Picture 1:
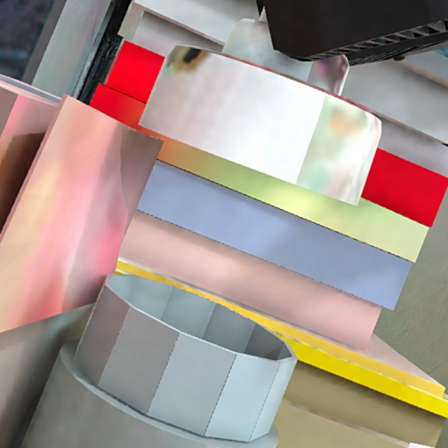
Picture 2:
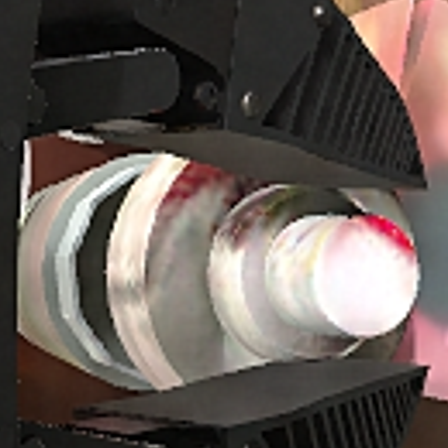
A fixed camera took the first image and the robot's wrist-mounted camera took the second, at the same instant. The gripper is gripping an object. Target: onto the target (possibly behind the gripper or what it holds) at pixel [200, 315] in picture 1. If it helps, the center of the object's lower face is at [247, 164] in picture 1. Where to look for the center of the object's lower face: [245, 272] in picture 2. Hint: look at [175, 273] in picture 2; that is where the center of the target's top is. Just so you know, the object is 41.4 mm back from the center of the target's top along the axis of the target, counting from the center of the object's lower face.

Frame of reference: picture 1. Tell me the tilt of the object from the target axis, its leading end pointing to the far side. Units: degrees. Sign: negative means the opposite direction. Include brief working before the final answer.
If it were straight, the object would be seen about 89° from end-on
It's seen about 89° from end-on
Its back end leans 89 - 89 = 0°
Answer: 0
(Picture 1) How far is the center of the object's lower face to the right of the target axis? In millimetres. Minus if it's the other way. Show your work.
Leading end at [247, 164], target at [200, 315]
Gap along the axis ≈ 41.4 mm
Pushed straight on, it lands at [188, 310]
Its miss has a component of 13.6 px left
Scale that way ≈ 3.8 px/mm
Offset = 13.6 / 3.8 = 3.6 mm
Answer: -3.6
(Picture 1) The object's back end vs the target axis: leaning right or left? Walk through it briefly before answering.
Leading end at [247, 164]
30 mm back along its center line: [286, 59]
If it were straight, that would be at [289, 60]
The difference has a component of 3.7 px left
At about 3.75 px/mm, that's 3.7 / 3.75 = 1.0 mm
Its back end leans asin(1.0 / 30) = 2° that way, so its leading end points right
Answer: Left
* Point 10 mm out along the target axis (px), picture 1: [215, 280]
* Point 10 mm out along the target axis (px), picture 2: [186, 273]
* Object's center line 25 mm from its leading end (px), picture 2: [293, 273]
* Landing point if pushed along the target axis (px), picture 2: [189, 271]
